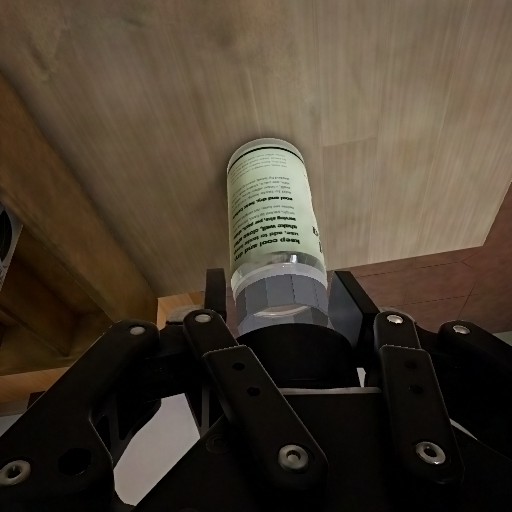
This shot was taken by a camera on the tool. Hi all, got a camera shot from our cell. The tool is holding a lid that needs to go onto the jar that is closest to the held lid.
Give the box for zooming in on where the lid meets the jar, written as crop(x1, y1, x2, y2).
crop(120, 150, 420, 450)
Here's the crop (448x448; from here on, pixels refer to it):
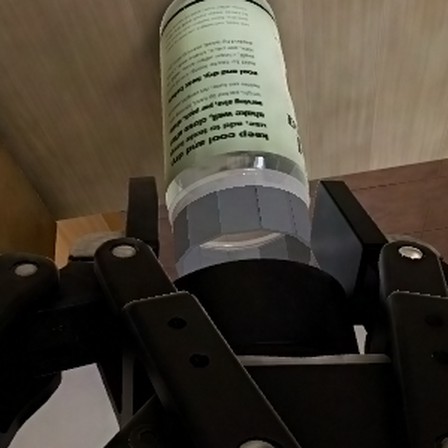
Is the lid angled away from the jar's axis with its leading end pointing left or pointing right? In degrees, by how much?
0.4° right
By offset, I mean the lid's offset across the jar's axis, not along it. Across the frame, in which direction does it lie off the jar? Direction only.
left
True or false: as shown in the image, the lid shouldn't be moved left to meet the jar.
True
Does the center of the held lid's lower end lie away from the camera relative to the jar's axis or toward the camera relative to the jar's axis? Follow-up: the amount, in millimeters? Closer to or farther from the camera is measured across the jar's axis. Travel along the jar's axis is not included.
27 mm toward
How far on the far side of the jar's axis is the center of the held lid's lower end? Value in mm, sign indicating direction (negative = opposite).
-27
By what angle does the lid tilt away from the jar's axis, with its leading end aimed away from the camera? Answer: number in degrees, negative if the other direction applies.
5.9
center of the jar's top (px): (246, 264)
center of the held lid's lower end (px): (246, 314)
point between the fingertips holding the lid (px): (233, 208)
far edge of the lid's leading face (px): (252, 357)
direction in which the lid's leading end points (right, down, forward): [-0.06, -0.73, 0.68]
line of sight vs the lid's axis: 61.8°
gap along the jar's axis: 27 mm
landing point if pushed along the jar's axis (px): (234, 219)
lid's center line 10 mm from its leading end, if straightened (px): (251, 354)
